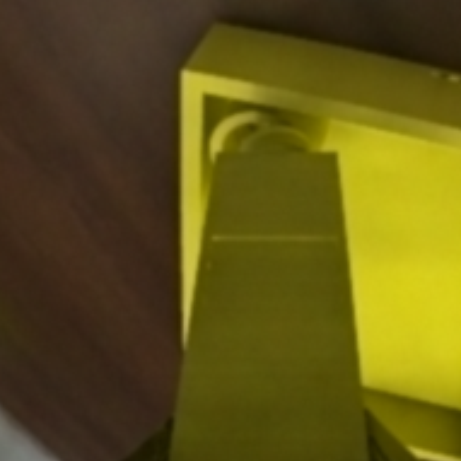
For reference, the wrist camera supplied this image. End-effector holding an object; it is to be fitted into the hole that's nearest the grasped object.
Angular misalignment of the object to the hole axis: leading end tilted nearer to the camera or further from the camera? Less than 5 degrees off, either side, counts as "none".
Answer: Further
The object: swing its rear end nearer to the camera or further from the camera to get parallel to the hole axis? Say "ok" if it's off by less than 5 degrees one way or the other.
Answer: Further
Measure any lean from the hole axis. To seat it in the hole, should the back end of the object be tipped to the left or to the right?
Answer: left
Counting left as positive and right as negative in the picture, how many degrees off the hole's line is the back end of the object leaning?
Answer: -10°
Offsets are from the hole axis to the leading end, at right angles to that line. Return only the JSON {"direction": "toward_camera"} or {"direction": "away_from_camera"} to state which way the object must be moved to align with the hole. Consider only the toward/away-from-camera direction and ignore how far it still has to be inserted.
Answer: {"direction": "away_from_camera"}
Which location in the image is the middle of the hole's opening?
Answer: (261, 157)
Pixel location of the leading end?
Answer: (278, 154)
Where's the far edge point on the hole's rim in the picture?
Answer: (249, 186)
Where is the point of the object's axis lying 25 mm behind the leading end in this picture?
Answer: (277, 201)
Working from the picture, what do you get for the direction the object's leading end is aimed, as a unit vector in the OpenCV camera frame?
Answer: [0.01, -0.63, 0.77]
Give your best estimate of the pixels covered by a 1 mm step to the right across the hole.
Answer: 3.4
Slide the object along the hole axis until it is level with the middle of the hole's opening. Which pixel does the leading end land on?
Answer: (283, 143)
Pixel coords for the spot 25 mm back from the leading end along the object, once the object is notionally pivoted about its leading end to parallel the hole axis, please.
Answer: (255, 210)
